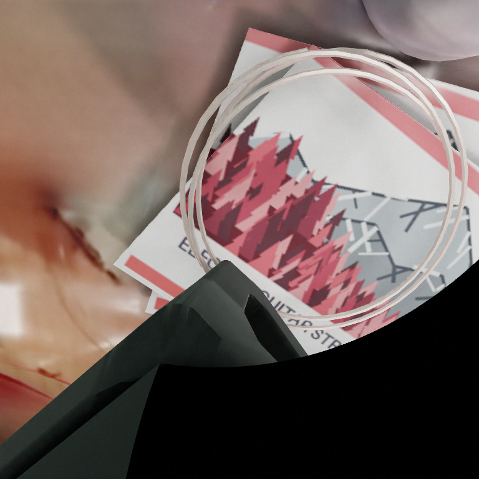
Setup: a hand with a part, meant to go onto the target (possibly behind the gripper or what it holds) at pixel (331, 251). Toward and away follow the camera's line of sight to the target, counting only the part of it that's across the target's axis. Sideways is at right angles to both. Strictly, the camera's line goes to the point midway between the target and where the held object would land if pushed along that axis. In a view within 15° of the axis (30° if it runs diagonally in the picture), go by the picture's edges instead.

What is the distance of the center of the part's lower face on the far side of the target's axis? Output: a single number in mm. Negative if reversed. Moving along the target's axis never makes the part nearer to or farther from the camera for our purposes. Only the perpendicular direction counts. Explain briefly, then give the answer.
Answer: Leading end at (320, 199), target at (331, 251)
Gap along the axis ≈ 25.4 mm
Pushed straight on, it lands at (307, 179)
Its miss has a component of 75.3 px towards the camera
Scale that way ≈ 2.97 px/mm
Offset = 75.3 / 2.97 = 25.4 mm
Answer: -25.4

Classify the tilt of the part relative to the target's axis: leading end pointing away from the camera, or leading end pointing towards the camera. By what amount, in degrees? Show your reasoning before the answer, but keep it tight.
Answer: If it were straight, the part would be seen about 17° from end-on
It's seen about 18° from end-on
Its tail end leans 18 - 17 = 1° away from the camera, so its leading end points towards the camera
Answer: Towards, 1°

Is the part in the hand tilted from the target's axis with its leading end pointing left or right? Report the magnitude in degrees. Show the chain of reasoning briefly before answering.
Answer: Leading end at (320, 199)
10 mm back along its center line: (327, 211)
If it were straight, that would be at (326, 210)
The difference has a component of 0.7 px right
At about 4.63 px/mm, that's 0.7 / 4.63 = 0.2 mm
Its tail end leans asin(0.2 / 10) = 1° that way, so its leading end points left
Answer: Left, 1°

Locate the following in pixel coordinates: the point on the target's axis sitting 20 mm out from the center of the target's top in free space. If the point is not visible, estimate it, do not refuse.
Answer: (344, 278)

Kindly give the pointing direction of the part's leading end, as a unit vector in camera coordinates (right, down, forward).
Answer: [0.03, -0.35, 0.93]

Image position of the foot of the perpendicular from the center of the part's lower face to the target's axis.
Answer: (348, 287)
